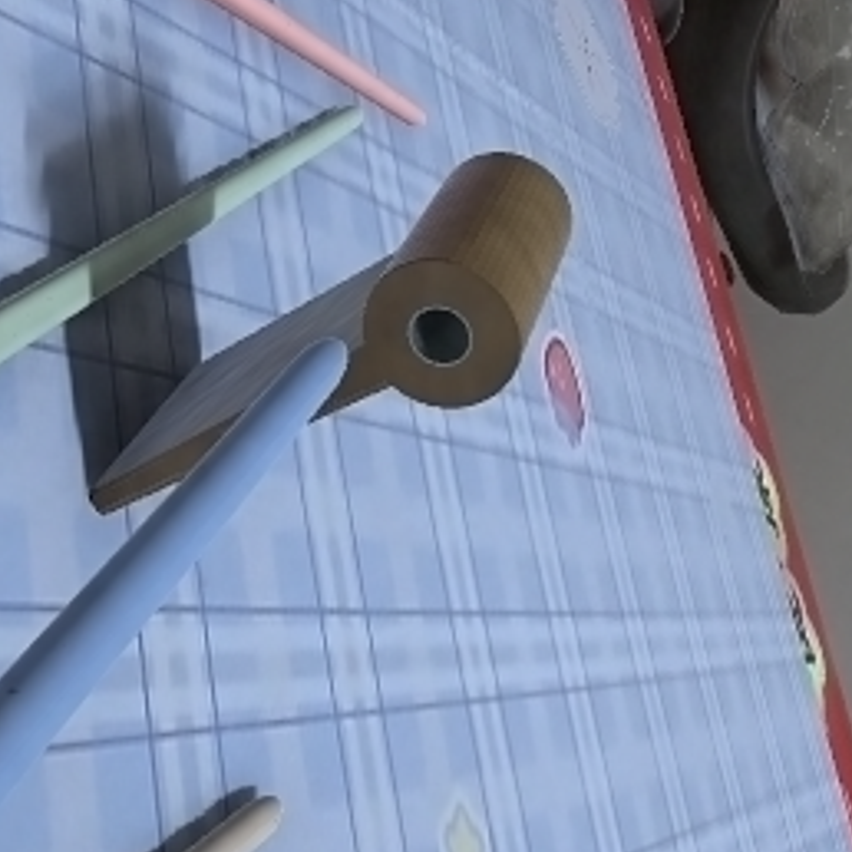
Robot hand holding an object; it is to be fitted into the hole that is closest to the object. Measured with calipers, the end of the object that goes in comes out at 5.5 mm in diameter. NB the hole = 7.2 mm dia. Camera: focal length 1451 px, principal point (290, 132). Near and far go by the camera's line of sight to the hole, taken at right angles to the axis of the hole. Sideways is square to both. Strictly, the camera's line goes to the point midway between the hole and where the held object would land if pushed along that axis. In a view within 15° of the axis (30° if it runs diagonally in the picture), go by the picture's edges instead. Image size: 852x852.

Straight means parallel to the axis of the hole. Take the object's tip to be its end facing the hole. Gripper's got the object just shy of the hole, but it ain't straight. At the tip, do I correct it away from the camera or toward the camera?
Away
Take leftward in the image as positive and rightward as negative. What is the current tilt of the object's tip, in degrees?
-4°
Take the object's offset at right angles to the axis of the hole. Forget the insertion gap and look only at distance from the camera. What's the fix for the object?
Move it away from the camera.
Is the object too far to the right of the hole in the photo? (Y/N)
N
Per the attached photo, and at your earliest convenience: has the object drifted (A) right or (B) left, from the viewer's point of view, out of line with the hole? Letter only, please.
B
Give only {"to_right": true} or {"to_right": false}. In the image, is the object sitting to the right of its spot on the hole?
{"to_right": false}
